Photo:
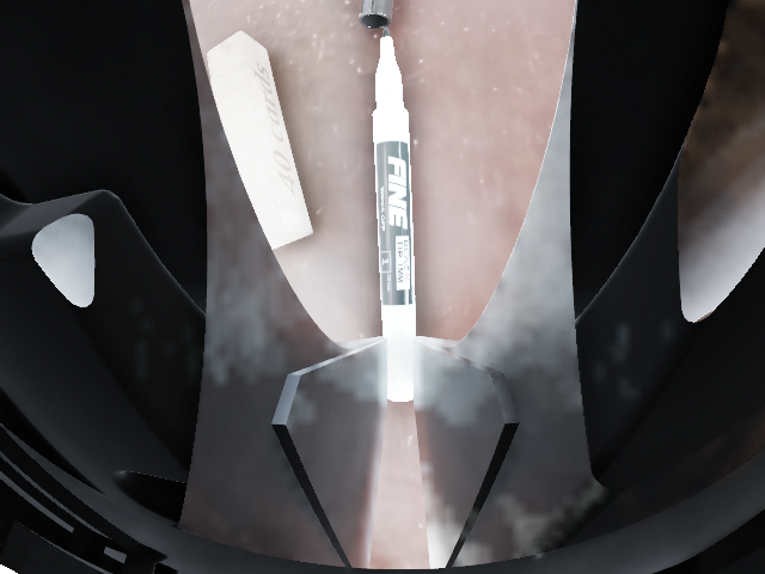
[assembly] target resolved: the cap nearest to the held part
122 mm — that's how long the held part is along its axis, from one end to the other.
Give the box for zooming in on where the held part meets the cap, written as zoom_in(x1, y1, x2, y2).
zoom_in(330, 0, 450, 120)
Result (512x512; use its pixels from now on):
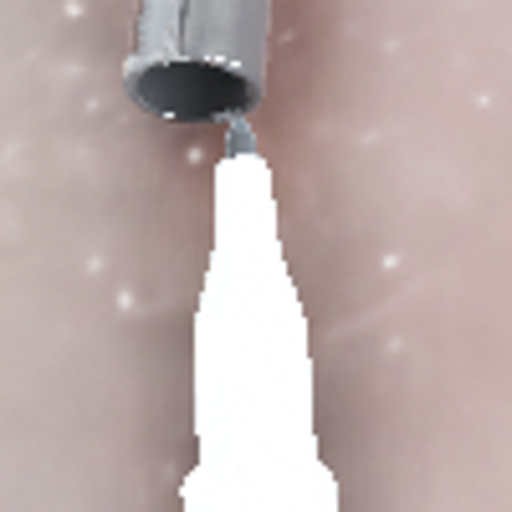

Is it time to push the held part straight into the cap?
Not yet. Swing the held part's rear end 7.2° left and 4.5° farther from the camera, pivoting on its leading end. Shift the held part 3.9 mm left. Then guide it straight in.

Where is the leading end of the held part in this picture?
[239, 117]

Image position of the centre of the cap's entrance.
[192, 92]

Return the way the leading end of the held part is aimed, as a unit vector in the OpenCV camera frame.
[-0.04, -1.00, -0.05]

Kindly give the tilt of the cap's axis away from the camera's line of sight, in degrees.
58.1°

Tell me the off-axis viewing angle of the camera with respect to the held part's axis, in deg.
54.7°

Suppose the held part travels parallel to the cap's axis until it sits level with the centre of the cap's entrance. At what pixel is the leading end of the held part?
[241, 94]
